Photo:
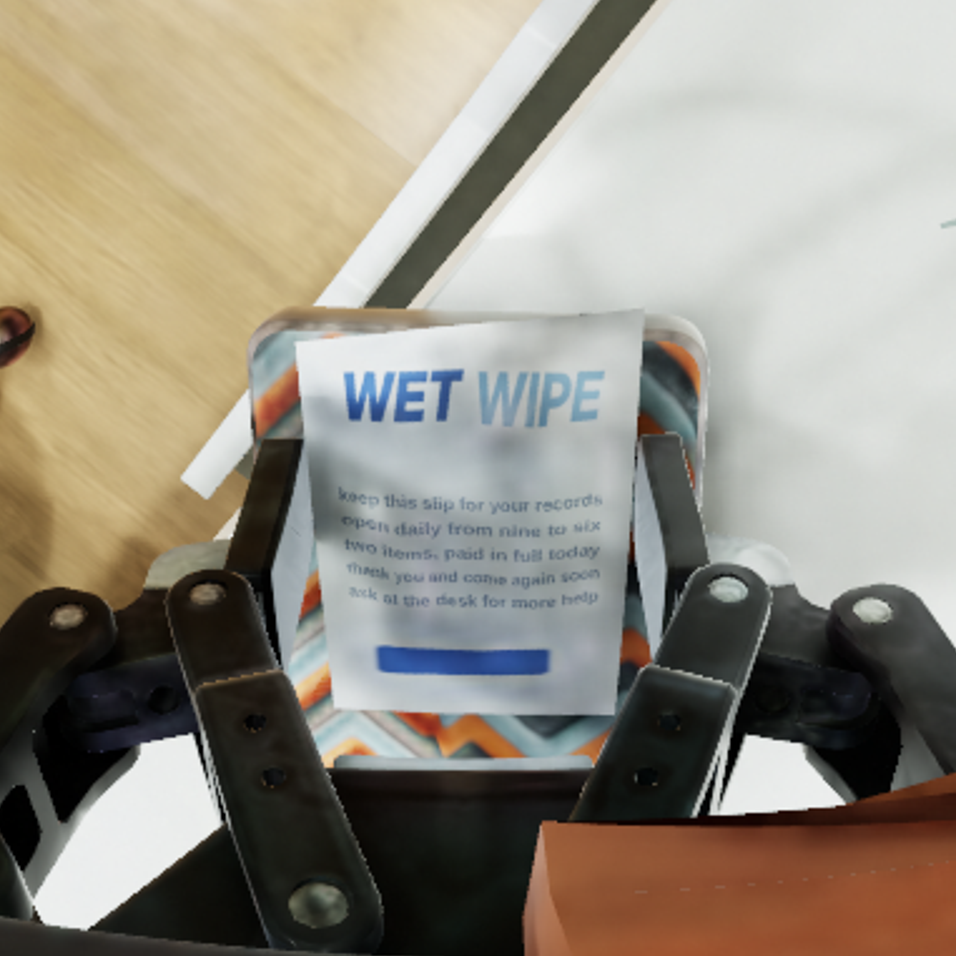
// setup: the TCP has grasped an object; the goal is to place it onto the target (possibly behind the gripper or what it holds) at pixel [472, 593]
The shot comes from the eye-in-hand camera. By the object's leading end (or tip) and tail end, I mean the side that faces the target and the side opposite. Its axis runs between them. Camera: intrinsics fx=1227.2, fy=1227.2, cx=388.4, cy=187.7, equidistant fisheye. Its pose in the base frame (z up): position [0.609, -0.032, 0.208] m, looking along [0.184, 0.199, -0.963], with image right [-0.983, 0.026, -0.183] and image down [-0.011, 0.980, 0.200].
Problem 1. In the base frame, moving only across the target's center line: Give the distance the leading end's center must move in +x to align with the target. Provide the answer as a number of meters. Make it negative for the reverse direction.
0.0011

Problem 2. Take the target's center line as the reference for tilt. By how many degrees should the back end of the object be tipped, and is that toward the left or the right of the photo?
6°, toward the left.

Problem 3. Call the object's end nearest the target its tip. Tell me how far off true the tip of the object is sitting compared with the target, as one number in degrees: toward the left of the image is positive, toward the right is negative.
6°

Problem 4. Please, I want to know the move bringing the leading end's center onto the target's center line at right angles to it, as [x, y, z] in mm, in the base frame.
[1.1, 16.8, 0.0]

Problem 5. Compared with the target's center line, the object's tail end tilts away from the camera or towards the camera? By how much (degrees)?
away, 9°

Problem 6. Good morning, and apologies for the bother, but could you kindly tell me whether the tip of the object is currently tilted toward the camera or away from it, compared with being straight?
Toward

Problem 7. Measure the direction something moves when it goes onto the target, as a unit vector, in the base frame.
[0.00, 0.00, -1.00]

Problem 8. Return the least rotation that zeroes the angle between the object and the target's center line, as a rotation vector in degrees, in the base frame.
[10, 4, 0]

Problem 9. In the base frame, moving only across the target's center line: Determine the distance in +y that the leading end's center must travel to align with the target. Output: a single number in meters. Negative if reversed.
0.0168

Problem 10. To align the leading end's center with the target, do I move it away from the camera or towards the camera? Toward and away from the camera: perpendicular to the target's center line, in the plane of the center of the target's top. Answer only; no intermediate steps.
away

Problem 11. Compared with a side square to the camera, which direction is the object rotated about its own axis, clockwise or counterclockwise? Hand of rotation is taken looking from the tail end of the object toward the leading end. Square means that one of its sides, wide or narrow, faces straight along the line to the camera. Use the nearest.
counterclockwise
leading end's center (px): (471, 538)
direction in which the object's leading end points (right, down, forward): [0.11, -0.37, 0.92]
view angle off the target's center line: 31°
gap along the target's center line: 0.0101 m
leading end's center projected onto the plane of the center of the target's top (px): (478, 512)
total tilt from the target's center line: 11°
